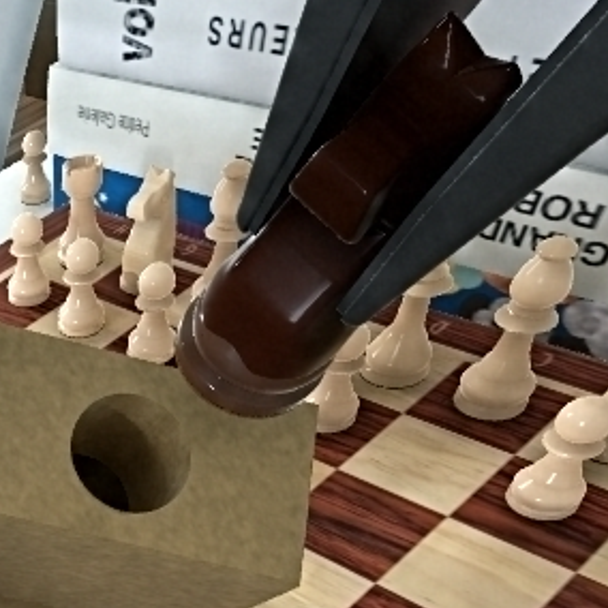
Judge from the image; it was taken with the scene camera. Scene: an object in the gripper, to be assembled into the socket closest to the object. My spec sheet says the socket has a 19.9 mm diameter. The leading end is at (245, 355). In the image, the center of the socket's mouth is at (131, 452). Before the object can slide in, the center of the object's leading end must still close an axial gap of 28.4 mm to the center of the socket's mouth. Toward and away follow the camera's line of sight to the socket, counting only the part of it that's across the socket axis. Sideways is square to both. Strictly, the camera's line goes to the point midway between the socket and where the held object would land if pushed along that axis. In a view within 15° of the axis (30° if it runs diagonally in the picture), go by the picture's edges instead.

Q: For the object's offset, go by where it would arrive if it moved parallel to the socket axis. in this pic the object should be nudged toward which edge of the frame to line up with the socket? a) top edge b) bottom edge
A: a
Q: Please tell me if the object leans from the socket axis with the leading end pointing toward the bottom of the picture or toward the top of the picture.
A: down
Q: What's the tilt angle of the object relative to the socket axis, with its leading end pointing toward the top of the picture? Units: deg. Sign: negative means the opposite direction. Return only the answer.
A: -8.6
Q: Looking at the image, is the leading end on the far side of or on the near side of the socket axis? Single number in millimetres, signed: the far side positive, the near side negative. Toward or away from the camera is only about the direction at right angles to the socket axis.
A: 2
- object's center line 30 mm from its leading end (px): (400, 138)
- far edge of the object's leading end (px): (289, 313)
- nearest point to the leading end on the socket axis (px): (229, 355)
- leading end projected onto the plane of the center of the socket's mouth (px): (144, 452)
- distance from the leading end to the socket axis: 2 mm
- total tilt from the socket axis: 8.8 deg
